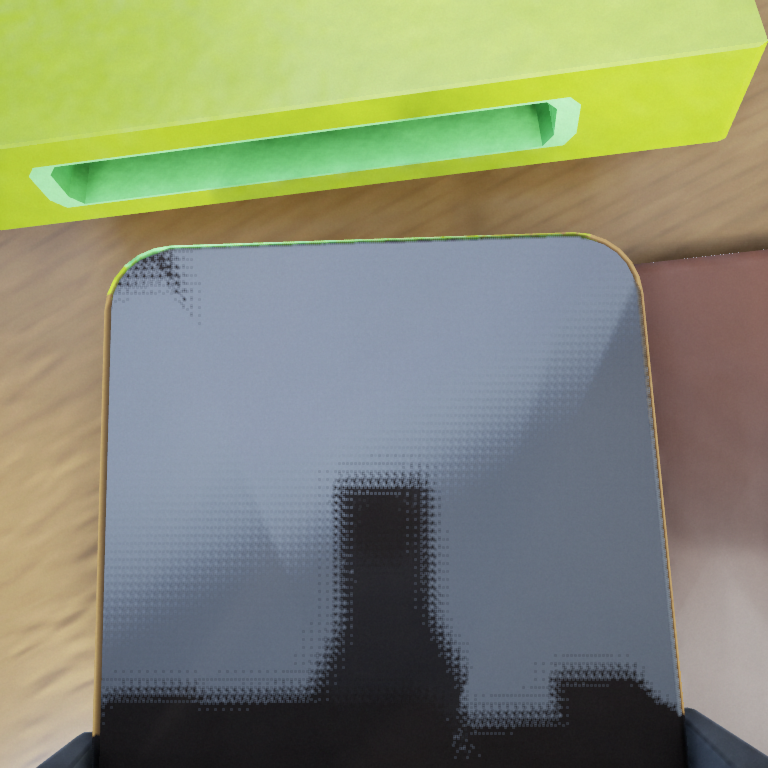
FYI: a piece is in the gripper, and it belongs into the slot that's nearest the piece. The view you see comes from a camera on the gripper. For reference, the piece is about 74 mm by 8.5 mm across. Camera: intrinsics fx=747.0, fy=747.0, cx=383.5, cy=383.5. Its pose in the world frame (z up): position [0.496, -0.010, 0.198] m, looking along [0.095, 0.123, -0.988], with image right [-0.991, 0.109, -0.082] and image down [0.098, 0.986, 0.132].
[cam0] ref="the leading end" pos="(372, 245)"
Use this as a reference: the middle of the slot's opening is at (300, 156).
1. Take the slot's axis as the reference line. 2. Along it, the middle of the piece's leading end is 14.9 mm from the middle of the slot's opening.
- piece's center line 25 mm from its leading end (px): (378, 419)
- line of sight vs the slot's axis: 51°
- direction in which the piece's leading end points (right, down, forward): [-0.04, -0.98, 0.17]
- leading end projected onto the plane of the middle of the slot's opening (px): (367, 161)
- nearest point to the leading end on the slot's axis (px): (301, 242)
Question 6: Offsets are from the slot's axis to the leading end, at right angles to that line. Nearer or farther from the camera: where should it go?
nearer
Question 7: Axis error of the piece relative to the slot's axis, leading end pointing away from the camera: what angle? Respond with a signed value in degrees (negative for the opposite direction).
-13
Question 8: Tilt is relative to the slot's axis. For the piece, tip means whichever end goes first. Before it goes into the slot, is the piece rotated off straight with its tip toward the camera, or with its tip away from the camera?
It's rotated with its tip toward the camera.
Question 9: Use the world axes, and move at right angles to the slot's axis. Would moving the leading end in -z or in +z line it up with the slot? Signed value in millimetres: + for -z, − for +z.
-3
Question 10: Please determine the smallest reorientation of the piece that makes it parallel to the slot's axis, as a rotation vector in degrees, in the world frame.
[12, -1, 2]
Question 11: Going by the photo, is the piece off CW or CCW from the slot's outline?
It's off 7° CW.
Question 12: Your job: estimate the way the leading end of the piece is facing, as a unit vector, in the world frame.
[-0.04, -0.95, -0.29]
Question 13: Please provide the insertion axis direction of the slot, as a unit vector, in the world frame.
[0.00, -0.87, -0.49]
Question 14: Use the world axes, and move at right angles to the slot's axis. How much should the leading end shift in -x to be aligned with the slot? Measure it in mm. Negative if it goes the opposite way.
-10
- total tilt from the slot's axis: 13°
